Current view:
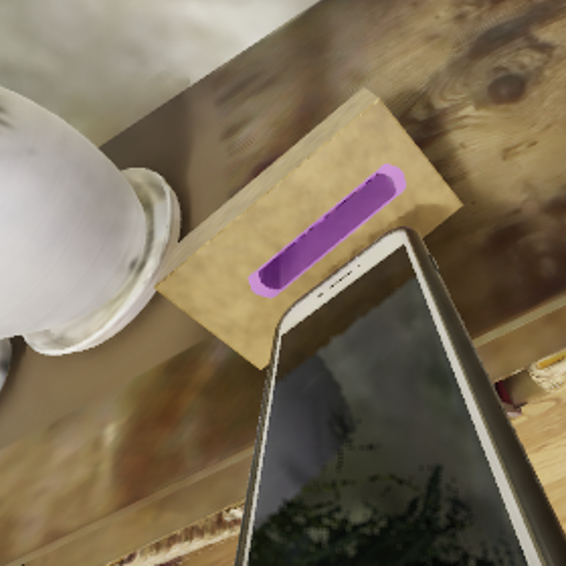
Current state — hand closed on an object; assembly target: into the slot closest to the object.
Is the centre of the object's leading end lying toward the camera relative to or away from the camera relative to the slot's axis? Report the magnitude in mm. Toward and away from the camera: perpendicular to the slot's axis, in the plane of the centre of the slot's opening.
away, 8 mm
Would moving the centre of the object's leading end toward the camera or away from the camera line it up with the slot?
toward
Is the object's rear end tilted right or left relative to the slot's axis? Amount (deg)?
left, 4°
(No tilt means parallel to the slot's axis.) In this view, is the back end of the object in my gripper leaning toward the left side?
Yes
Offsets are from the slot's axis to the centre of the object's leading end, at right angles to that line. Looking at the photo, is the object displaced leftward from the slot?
No
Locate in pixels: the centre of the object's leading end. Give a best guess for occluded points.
(346, 272)
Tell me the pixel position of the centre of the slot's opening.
(327, 232)
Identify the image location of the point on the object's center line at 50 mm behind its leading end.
(353, 353)
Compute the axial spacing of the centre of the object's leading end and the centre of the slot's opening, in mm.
24 mm
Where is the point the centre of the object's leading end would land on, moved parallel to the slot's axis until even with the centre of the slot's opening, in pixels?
(339, 246)
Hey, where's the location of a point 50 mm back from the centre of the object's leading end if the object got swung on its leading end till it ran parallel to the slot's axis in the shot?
(365, 352)
